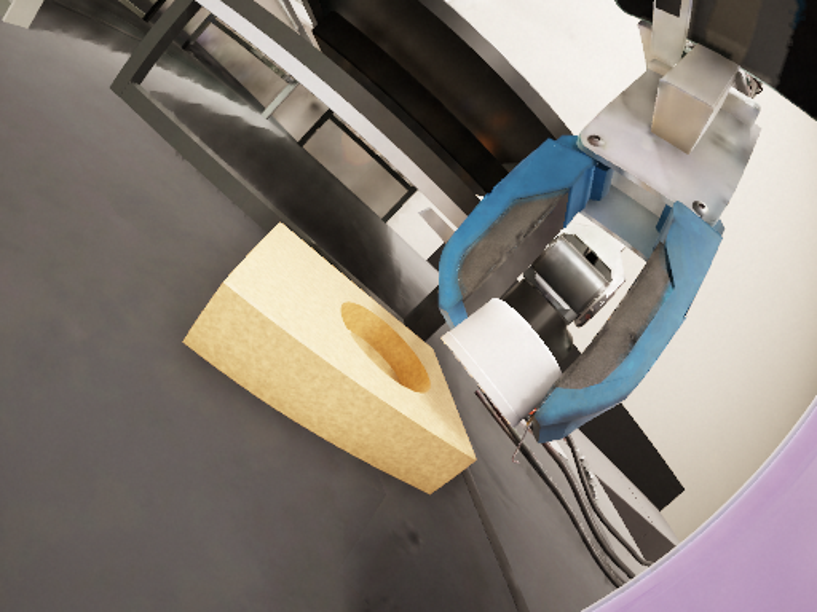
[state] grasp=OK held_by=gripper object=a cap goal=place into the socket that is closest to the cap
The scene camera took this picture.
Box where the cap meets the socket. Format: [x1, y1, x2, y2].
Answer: [230, 212, 630, 612]
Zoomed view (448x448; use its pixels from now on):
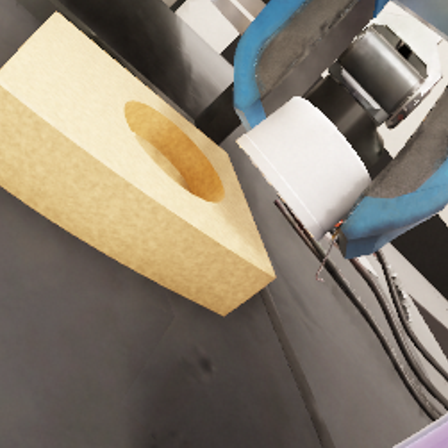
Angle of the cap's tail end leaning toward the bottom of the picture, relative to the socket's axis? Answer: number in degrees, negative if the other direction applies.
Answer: 5
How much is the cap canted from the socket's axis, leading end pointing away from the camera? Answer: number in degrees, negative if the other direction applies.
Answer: -12
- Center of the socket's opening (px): (176, 149)
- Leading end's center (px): (276, 191)
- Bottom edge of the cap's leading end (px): (315, 241)
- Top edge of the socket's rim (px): (131, 100)
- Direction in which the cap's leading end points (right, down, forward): [-0.78, 0.62, 0.00]
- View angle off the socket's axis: 72°
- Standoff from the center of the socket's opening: 14.1 mm
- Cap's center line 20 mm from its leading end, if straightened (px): (324, 148)
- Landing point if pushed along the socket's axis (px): (243, 220)
